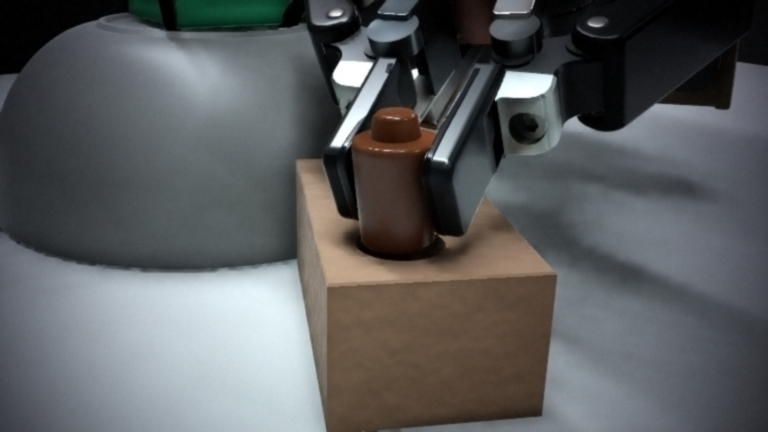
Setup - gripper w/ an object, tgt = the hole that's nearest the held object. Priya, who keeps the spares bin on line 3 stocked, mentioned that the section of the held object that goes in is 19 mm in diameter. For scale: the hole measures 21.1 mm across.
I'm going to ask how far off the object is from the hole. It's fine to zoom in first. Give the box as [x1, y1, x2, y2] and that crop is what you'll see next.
[240, 70, 520, 350]
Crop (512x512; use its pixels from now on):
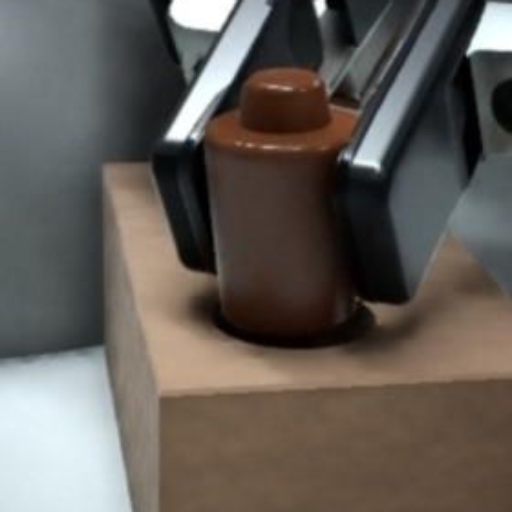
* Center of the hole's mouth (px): [293, 316]
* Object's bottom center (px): [288, 309]
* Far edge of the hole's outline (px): [293, 286]
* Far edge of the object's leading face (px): [289, 282]
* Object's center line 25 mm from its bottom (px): [284, 116]
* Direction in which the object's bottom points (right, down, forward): [0.03, 0.93, 0.37]
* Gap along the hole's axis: 1.7 mm
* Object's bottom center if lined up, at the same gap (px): [293, 303]
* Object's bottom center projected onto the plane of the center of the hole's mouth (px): [288, 321]
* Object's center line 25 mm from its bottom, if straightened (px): [294, 115]
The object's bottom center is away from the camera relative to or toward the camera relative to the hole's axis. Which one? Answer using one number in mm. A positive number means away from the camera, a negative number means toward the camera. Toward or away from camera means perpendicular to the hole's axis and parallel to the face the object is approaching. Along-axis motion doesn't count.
-1.9
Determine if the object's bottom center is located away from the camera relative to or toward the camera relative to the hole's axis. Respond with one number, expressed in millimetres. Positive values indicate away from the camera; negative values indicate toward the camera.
-1.9
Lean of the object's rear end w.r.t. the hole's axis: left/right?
Left
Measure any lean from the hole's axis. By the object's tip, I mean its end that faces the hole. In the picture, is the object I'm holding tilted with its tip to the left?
No
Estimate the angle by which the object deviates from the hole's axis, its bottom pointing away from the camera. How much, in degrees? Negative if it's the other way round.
2
